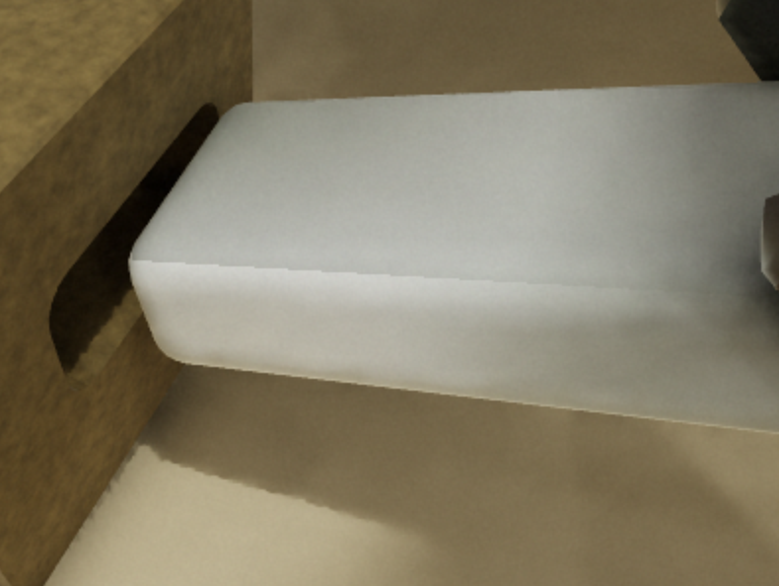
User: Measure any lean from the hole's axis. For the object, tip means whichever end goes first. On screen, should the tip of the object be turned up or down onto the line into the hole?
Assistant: up

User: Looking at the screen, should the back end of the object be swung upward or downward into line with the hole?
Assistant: downward

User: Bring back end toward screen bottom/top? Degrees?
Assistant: Toward screen bottom, 16°

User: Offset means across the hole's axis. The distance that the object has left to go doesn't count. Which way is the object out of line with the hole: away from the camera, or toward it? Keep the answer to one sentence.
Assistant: It is out of line away from the camera.

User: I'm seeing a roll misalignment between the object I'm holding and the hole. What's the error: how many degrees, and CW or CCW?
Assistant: 7° CW

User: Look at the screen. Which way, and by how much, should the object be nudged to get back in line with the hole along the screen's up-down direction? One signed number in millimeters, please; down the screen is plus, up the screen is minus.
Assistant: +4.6 mm

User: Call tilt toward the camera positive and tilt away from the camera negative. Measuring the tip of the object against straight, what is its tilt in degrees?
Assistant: -7°

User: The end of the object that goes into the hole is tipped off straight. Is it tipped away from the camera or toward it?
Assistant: away
